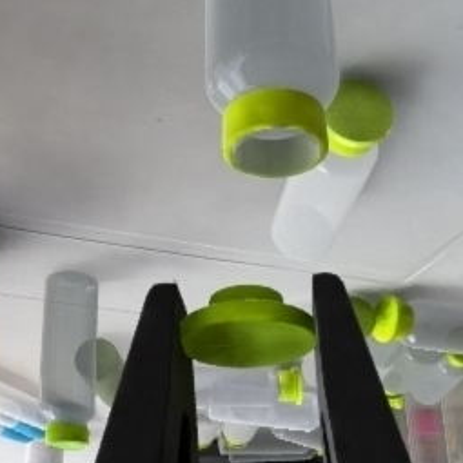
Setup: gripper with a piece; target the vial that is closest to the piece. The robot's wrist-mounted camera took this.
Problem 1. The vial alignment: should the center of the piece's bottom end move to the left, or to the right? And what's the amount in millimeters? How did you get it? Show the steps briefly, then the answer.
Leading end at [246, 298], vial at [276, 153]
Gap along the axis ≈ 18.6 mm
Pushed straight on, it lands at [241, 173]
Its miss has a component of 35.9 px to the left
Scale that way ≈ 7.34 px/mm
Offset = 35.9 / 7.34 = 4.9 mm
Answer: 4.9 mm right
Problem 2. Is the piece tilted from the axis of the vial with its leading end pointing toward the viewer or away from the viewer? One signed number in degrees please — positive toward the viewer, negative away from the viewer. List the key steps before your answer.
If it were straight, the piece would be seen about 68° from end-on
It's seen about 66° from end-on
Its rear end leans 68 - 66 = 2° toward the viewer, so its leading end points away from the viewer
Answer: -2
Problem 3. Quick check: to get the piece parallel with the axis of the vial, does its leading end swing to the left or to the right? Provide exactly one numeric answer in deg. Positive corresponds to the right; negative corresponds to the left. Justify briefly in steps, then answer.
Leading end at [246, 298]
10 mm back along its center line: [249, 372]
If it were straight, that would be at [249, 373]
The difference has a component of 0.1 px to the left
At about 8.07 px/mm, that's 0.1 / 8.07 = 0.0 mm
Its rear end leans asin(0.0 / 10) = 0° that way
Answer: 0
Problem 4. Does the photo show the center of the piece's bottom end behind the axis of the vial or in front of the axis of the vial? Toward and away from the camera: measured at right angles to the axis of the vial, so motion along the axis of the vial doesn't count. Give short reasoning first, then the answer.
Leading end at [246, 298], vial at [276, 153]
Gap along the axis ≈ 18.6 mm
Pushed straight on, it lands at [241, 173]
Its miss has a component of 18.8 px away from the viewer
Scale that way ≈ 3.78 px/mm
Offset = 18.8 / 3.78 = 5.0 mm
Answer: behind
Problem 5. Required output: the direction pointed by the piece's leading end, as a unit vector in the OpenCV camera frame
[-0.05, -0.85, 0.53]
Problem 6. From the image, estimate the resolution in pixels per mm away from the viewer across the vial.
3.9
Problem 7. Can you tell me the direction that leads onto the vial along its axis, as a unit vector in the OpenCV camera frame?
[-0.05, -0.86, 0.51]
